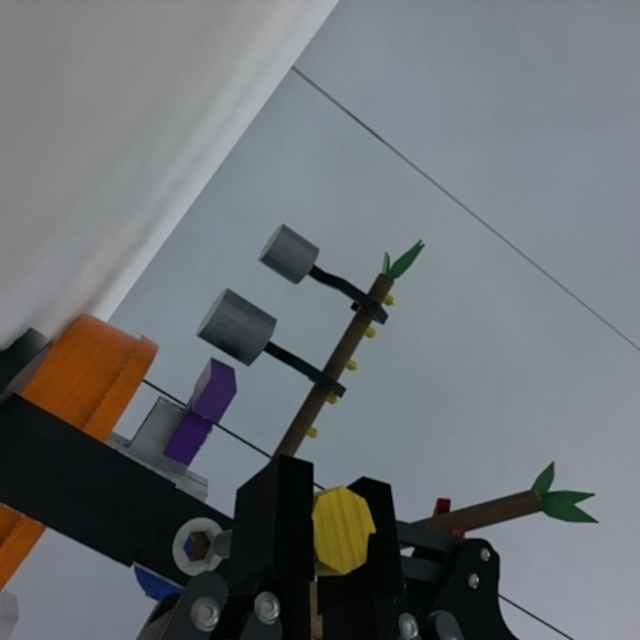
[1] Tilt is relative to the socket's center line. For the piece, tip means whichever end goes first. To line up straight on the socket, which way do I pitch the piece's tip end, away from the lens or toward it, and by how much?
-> Away from the lens, 3.2°
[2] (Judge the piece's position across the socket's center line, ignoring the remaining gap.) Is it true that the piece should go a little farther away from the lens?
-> No
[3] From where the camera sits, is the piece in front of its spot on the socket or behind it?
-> behind
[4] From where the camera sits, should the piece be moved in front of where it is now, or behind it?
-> in front
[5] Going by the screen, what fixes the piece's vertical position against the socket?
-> Bring it lower
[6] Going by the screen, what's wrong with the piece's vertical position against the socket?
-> It's high
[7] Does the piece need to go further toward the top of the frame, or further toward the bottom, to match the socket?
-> Further toward the bottom
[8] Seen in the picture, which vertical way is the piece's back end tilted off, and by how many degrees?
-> Up, 5.5°
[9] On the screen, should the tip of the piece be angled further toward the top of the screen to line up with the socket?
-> Yes
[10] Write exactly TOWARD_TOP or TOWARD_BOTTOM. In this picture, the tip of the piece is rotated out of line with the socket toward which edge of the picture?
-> TOWARD_BOTTOM
